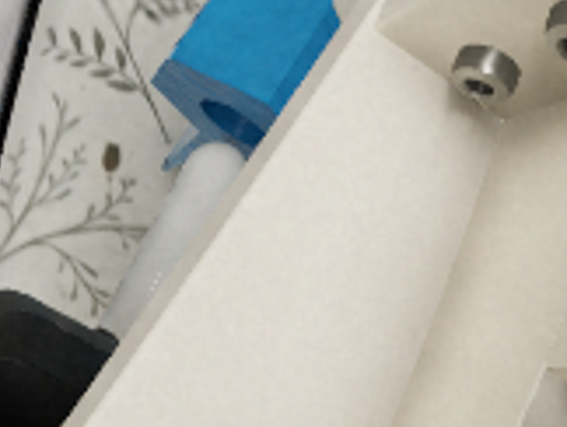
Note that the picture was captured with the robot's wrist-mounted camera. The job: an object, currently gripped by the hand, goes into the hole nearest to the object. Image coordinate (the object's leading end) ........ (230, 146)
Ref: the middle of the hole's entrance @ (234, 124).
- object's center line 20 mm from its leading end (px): (187, 228)
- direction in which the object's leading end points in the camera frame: [0.43, -0.82, 0.36]
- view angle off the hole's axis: 72.6 degrees
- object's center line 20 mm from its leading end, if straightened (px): (178, 226)
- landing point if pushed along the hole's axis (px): (242, 126)

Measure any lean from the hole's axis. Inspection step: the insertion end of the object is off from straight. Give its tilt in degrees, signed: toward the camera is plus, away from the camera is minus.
-6.5°

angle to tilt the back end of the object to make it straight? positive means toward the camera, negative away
-6.5°

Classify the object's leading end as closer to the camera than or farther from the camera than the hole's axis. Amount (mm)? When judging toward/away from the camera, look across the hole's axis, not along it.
Can't tell exactly from this view: somewhere between 10 mm closer and 1 mm farther. A closer look or another angle would help.

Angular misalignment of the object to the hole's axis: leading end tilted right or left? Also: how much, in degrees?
5.3 degrees left

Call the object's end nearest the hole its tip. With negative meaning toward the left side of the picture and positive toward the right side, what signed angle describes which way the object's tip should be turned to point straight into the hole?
+5.3°
